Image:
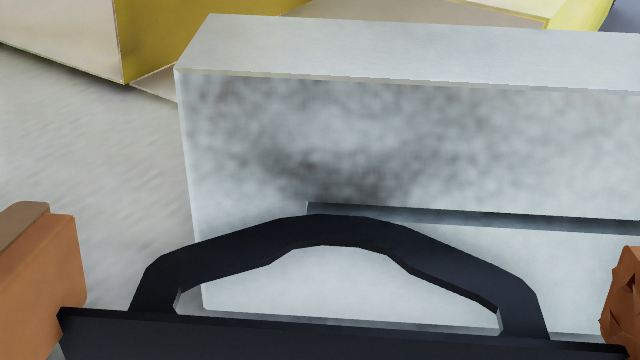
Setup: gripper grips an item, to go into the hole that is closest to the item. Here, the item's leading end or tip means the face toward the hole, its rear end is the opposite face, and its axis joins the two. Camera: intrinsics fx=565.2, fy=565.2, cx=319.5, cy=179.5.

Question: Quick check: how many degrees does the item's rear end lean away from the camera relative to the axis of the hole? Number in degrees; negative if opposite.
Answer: 2

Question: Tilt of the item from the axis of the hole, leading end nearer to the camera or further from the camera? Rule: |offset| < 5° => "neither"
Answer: neither

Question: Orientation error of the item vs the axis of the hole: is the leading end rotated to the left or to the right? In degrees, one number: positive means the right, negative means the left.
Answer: 1

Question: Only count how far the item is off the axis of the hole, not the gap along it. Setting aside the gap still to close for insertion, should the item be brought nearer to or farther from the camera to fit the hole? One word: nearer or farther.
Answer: farther
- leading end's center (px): [341, 218]
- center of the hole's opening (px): [479, 219]
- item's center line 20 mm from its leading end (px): [335, 328]
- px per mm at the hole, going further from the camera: 5.3
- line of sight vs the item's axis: 41°
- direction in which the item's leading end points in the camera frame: [0.07, -0.60, 0.80]
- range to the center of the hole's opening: 8.7 cm
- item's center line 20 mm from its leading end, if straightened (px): [337, 324]
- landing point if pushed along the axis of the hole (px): [341, 212]
